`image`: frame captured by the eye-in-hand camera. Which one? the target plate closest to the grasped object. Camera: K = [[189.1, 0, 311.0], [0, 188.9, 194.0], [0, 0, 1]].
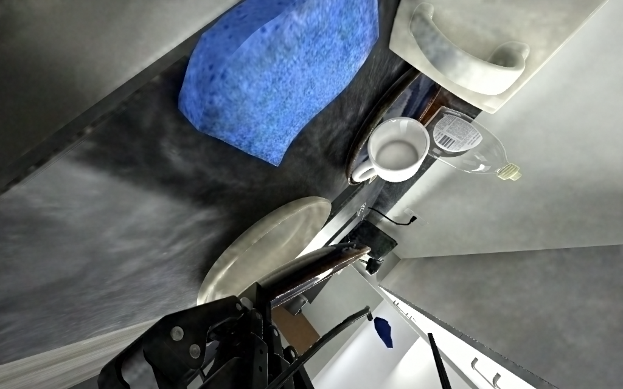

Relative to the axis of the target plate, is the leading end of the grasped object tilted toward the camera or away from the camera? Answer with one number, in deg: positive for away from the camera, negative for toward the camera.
1

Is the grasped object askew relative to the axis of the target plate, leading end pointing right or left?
Right

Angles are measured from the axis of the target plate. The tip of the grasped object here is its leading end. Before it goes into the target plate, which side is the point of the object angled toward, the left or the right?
It's angled toward the right.

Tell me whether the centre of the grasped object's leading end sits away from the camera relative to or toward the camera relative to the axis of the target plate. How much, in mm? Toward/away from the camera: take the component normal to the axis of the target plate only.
Hard to tell from this view: probably between 9.0 mm toward and 18.0 mm away. I'd look again from closer, or from another side.

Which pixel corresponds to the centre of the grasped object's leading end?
(292, 271)

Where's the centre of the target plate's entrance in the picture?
(278, 256)

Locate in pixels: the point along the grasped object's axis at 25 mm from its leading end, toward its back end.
(299, 289)

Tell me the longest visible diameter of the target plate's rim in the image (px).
166 px

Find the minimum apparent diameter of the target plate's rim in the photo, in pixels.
39 px

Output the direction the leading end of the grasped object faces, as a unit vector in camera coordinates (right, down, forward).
[-0.45, -0.78, 0.43]

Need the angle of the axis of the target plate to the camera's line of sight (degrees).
77°

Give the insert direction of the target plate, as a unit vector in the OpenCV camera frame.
[-0.68, -0.65, 0.34]

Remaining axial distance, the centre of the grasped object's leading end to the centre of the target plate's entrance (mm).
30.2 mm

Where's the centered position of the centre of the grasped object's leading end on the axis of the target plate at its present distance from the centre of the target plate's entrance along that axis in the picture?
(291, 272)

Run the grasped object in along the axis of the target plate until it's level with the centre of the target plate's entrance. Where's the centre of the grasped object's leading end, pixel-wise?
(279, 256)
